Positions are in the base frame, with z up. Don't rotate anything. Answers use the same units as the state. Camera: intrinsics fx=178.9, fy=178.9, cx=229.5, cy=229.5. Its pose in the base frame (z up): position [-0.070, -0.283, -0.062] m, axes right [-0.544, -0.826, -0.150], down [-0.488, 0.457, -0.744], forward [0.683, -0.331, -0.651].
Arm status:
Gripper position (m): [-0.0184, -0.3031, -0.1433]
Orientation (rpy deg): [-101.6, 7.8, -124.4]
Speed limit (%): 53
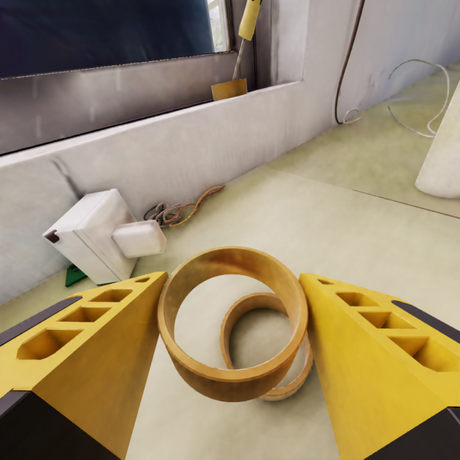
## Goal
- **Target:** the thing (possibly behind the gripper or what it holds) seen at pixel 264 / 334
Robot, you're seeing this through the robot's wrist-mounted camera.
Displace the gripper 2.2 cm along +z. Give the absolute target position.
[-0.0184, -0.3031, -0.1213]
